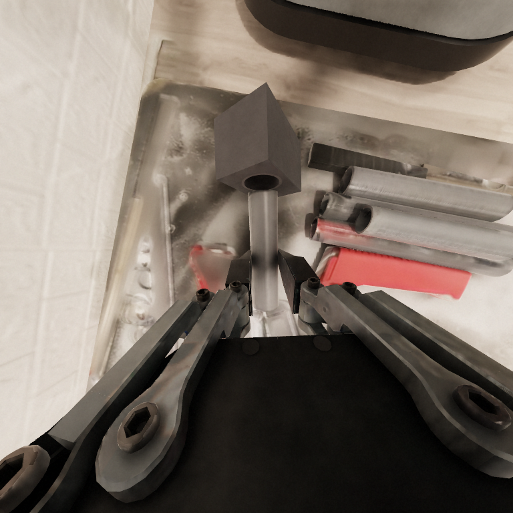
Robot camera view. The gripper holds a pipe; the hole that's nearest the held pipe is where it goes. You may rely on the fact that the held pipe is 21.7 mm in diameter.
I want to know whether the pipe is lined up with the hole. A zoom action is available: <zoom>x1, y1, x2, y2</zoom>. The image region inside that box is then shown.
<zoom>200, 150, 370, 320</zoom>
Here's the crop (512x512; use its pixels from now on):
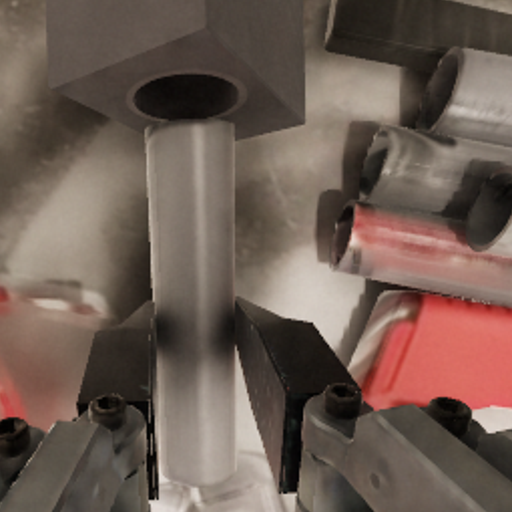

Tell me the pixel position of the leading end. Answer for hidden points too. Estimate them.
[189, 127]

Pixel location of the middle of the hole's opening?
[186, 99]

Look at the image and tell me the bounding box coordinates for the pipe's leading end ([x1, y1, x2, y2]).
[145, 118, 233, 135]

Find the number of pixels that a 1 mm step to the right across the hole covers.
4.1

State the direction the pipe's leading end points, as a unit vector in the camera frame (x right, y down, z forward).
[-0.04, -0.98, -0.21]

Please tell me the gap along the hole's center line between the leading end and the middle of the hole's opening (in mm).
6.1 mm

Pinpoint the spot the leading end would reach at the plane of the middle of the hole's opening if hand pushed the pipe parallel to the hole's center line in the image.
[188, 103]

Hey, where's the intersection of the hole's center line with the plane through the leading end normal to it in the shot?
[186, 125]

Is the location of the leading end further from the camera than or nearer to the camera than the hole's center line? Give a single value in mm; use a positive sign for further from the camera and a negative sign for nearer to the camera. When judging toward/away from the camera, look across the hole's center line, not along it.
1.9

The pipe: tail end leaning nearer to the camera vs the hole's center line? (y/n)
no

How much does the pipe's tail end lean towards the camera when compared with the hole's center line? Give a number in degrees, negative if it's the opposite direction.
-11

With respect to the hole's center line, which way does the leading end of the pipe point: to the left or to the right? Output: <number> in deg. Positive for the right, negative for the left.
0

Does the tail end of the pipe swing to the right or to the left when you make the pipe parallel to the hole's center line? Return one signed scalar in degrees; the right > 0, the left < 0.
0

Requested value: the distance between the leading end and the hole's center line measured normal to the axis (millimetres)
1.9 mm
